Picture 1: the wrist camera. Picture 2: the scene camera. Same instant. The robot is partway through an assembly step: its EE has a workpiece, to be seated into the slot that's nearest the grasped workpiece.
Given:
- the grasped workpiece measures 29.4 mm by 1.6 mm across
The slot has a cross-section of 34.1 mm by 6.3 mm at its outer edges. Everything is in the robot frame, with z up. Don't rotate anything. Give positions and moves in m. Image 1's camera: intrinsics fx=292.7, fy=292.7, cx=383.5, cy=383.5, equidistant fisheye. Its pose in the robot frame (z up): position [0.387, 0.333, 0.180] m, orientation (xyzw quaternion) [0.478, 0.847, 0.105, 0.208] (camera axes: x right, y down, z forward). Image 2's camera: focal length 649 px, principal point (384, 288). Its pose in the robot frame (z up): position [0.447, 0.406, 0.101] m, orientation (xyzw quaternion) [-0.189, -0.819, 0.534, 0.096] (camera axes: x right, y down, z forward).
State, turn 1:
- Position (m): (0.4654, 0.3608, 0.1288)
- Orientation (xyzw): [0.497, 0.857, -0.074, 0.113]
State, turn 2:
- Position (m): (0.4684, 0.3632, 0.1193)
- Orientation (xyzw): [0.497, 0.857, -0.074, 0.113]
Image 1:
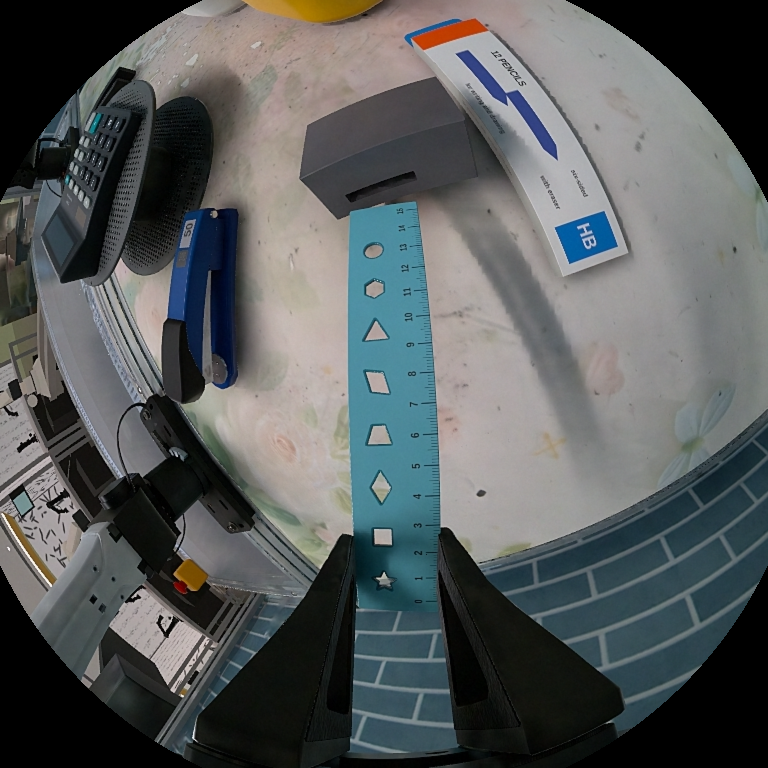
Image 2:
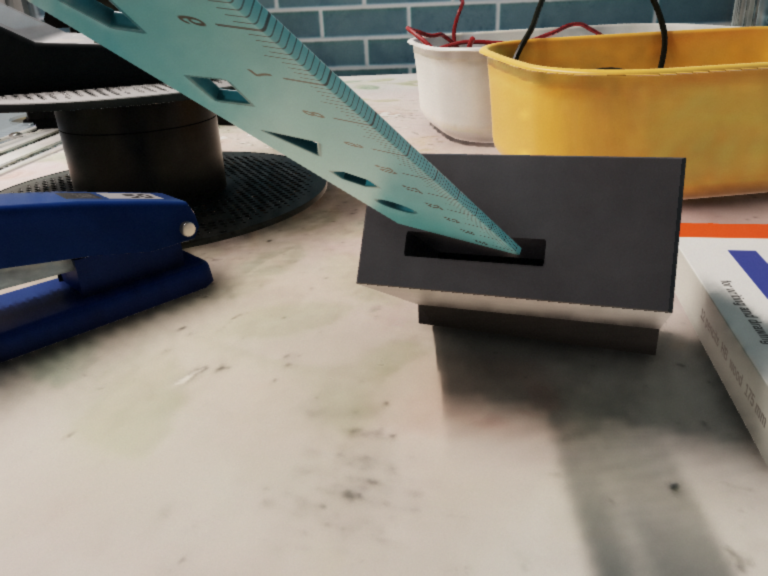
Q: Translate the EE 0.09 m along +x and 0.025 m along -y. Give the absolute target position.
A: (0.5584, 0.3382, 0.1193)
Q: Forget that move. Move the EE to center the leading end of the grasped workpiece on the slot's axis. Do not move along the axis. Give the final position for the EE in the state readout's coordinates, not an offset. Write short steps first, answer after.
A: Now at (0.4684, 0.3632, 0.1193)
Move by (-0.0001, 0.0002, -0.0001)
x: 0.4684 - 0.0001 = 0.4683
y: 0.3632 + 0.0002 = 0.3634
z: 0.1193 - 0.0001 = 0.1192
So: (0.4683, 0.3634, 0.1192)
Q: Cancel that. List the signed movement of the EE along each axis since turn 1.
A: (0.0030, 0.0024, -0.0095)
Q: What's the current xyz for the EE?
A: (0.4684, 0.3632, 0.1193)
